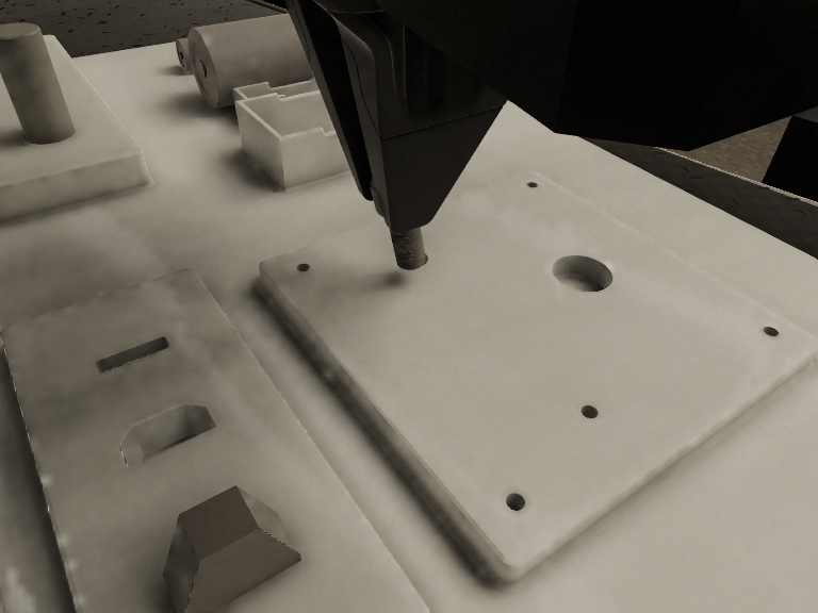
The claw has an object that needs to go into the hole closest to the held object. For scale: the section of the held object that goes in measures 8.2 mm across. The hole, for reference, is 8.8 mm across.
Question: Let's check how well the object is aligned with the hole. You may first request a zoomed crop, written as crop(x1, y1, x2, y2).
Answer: crop(380, 220, 520, 360)
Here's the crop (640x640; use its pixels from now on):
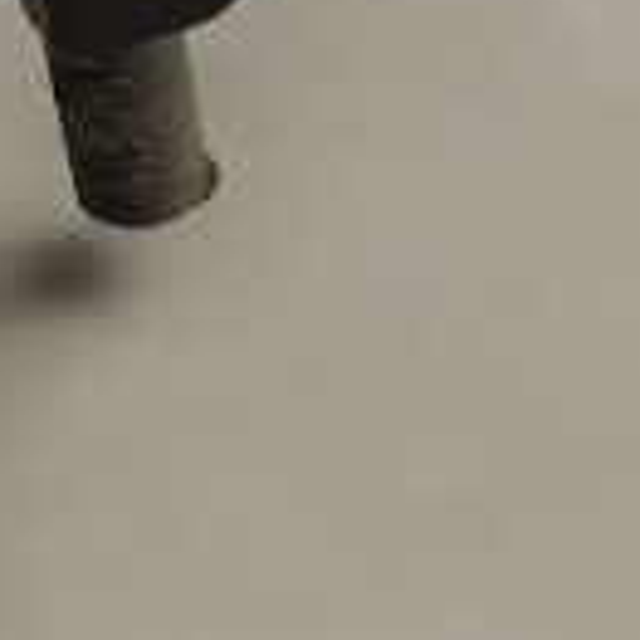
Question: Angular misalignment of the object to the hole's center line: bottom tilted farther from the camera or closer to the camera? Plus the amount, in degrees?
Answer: farther, 8.4°
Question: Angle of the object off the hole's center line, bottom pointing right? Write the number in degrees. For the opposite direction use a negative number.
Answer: 9.6
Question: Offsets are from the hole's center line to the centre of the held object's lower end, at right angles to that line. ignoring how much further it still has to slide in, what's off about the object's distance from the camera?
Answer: it's too close
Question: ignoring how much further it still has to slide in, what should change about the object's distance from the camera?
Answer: make it farther
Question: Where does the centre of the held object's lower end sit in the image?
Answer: [142, 186]
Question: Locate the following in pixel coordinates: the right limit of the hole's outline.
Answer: [218, 176]
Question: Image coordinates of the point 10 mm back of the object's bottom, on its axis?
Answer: [118, 64]
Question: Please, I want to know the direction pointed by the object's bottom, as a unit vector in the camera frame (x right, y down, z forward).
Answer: [0.14, 0.65, 0.74]
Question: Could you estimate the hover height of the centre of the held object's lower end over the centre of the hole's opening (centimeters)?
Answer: 0.55 cm
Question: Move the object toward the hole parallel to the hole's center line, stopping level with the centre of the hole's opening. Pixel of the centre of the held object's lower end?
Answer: [139, 257]
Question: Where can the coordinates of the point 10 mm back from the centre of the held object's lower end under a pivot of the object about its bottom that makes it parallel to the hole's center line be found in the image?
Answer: [148, 48]
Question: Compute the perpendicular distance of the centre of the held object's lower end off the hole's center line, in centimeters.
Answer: 0.88 cm
